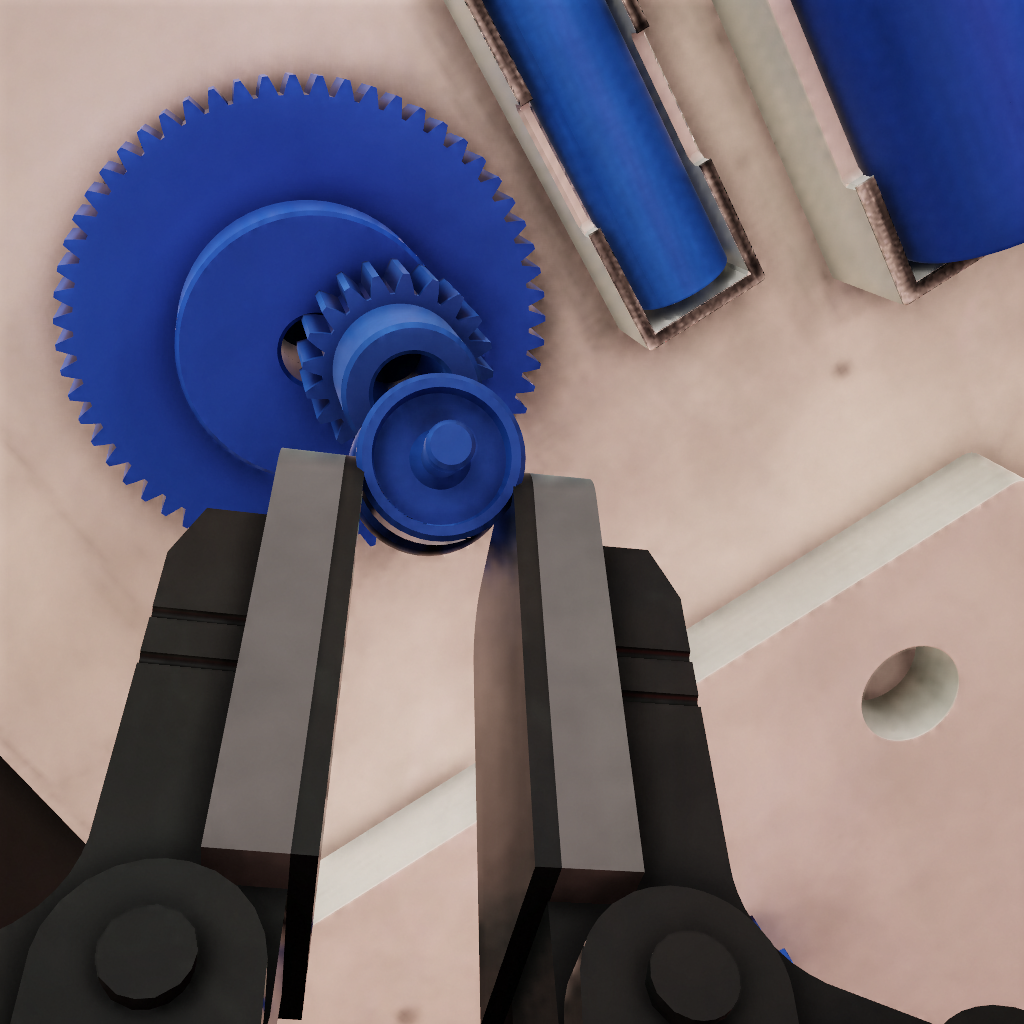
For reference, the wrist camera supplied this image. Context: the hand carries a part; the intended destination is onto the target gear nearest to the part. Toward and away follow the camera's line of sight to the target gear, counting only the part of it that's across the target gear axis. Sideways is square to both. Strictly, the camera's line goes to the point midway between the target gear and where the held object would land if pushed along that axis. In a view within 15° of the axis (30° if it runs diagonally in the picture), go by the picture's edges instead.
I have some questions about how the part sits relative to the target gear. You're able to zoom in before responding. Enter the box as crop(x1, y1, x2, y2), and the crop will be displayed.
crop(140, 310, 680, 850)
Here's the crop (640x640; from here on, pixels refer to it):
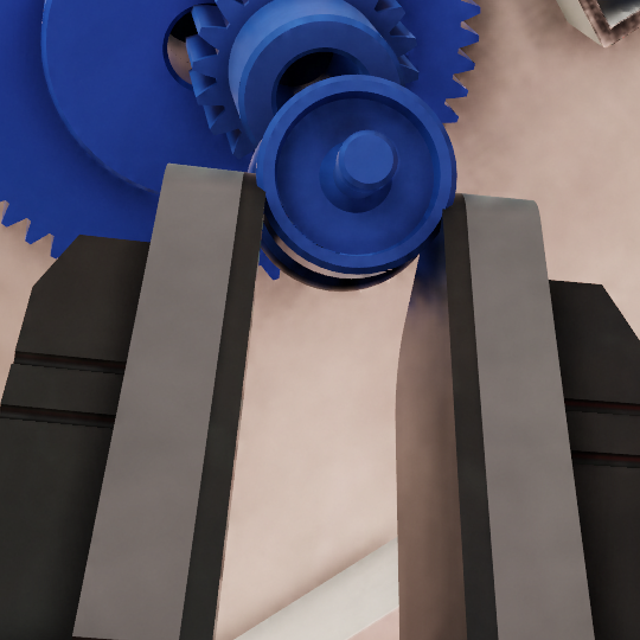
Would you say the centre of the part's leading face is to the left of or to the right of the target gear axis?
Left
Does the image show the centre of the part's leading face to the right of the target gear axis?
No
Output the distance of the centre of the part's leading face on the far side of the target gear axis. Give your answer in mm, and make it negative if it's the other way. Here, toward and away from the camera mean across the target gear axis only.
+0.3
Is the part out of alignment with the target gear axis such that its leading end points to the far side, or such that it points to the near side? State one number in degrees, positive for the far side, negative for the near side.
+25
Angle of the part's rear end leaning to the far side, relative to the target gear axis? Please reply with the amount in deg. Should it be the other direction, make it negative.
-25
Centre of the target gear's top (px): [323, 99]
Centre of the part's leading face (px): [340, 197]
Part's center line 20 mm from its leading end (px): [365, 163]
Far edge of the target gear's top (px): [361, 169]
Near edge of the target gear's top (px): [284, 24]
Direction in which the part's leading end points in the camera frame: [-0.15, 0.07, 0.99]
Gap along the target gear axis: 22.4 mm
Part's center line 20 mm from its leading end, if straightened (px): [392, 301]
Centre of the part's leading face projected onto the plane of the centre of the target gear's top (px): [299, 115]
